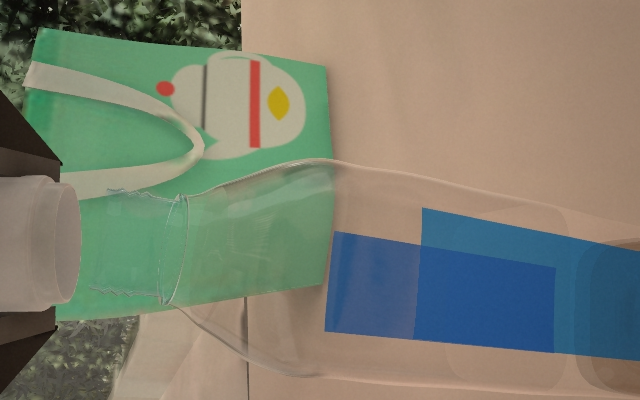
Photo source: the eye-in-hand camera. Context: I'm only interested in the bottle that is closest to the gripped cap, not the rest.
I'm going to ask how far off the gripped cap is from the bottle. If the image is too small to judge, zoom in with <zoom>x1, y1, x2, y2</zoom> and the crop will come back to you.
<zoom>0, 150, 220, 370</zoom>
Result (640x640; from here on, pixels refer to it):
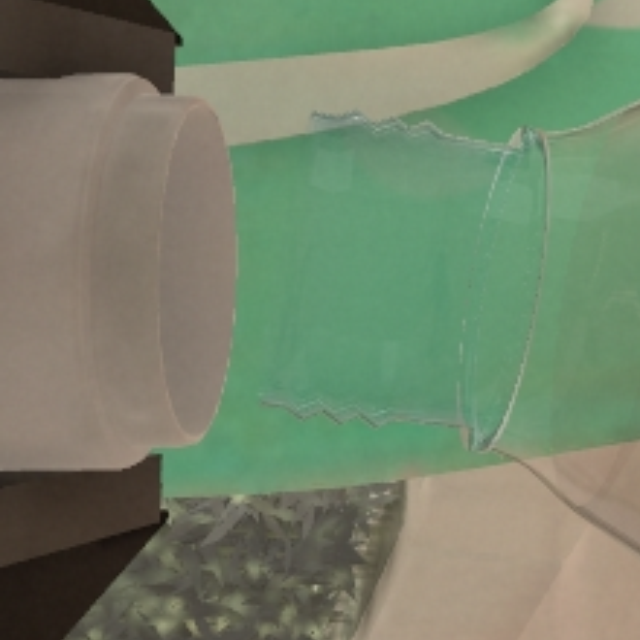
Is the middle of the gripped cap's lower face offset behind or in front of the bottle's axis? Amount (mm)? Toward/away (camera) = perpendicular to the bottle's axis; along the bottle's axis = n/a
Can't tell exactly from this view: probably between 3.0 mm in front and 12.0 mm behind. A closer look or another angle would help.
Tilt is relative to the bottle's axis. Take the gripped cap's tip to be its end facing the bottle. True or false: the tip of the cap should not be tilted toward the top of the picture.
True
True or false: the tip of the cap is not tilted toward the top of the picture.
False
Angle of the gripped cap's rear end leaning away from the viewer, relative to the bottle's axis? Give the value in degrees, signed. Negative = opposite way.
13.3
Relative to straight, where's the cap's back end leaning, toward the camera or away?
It's leaning away from the camera.
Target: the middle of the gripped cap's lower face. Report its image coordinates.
[200, 269]
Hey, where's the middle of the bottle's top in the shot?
[312, 260]
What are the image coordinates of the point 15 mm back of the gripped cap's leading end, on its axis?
[6, 271]
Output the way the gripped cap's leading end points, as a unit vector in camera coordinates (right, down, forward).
[0.98, 0.00, 0.18]
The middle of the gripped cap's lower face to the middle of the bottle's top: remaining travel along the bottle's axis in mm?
8.6 mm
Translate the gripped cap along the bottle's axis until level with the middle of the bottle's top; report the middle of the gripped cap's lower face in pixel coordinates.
[308, 284]
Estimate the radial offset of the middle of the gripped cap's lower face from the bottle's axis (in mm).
2.0 mm
